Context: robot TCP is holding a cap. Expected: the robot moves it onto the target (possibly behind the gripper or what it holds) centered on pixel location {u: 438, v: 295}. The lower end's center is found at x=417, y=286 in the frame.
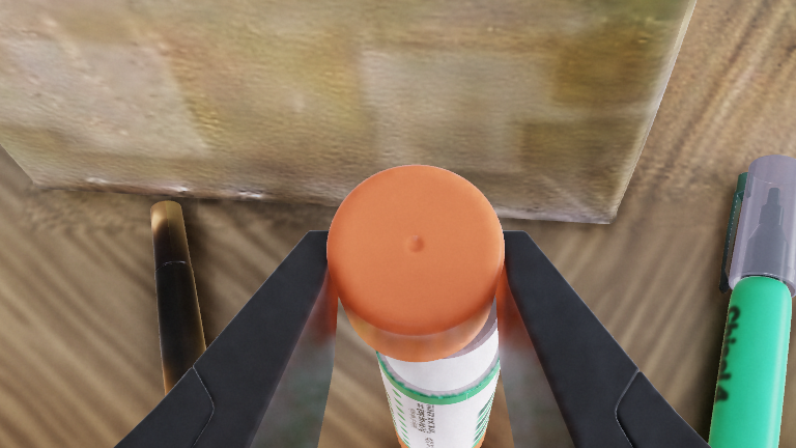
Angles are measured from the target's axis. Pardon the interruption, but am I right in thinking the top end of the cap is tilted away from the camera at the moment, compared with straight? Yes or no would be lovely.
No
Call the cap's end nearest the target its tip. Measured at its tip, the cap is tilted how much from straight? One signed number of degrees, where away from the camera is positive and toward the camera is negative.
+8°
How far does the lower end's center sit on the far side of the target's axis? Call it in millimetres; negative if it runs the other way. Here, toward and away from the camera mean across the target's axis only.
1
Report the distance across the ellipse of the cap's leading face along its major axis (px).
152
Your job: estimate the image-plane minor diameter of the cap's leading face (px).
147
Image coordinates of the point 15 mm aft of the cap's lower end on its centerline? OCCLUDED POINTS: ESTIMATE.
x=415, y=260
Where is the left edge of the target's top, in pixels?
x=372, y=297
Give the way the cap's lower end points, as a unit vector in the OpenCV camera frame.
[0.04, 0.34, 0.94]
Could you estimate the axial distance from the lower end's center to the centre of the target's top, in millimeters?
3
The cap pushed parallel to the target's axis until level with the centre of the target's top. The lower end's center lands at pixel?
x=418, y=293
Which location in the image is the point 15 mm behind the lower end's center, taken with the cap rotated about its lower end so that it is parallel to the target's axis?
x=414, y=247
